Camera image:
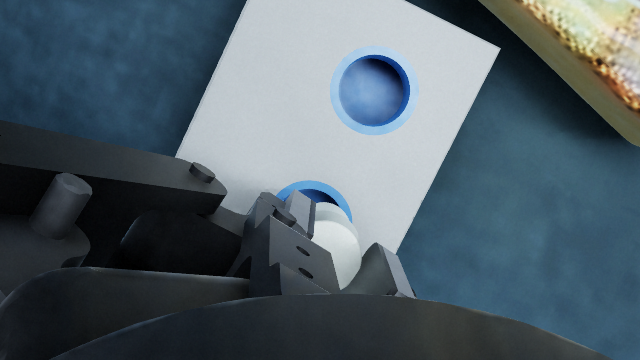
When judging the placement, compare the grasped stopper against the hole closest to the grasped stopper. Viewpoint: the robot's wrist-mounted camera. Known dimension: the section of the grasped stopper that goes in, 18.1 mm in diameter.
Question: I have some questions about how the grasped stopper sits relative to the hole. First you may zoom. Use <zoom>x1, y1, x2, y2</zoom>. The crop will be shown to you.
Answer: <zoom>230, 140, 400, 310</zoom>
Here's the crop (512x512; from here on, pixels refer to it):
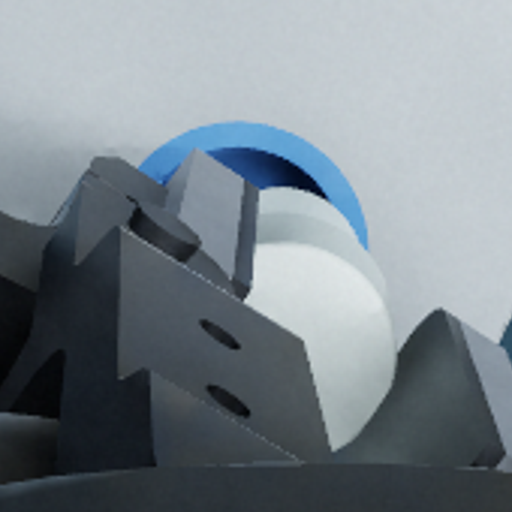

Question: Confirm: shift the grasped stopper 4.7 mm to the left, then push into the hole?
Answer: Not yet. Tilt the grasped stopper's tail end 4° toward the top of the picture, pivoting on its leading end. Then make that move, and slide it straight in.
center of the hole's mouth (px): [238, 251]
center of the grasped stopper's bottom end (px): [281, 263]
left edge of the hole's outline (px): [133, 251]
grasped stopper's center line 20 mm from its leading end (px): [280, 322]
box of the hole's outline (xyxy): [133, 147, 343, 353]
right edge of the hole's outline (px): [343, 251]
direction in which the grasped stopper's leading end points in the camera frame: [0.01, -0.20, 0.98]

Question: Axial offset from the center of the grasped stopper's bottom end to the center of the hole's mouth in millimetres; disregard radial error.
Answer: Hard to tell when looking along the axis: roughly 0 to 18 mm. A look from the side would settle it.
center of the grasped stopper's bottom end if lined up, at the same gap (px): [235, 268]
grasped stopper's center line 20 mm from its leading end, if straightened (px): [280, 305]
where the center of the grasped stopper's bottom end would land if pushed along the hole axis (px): [281, 247]
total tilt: 4°
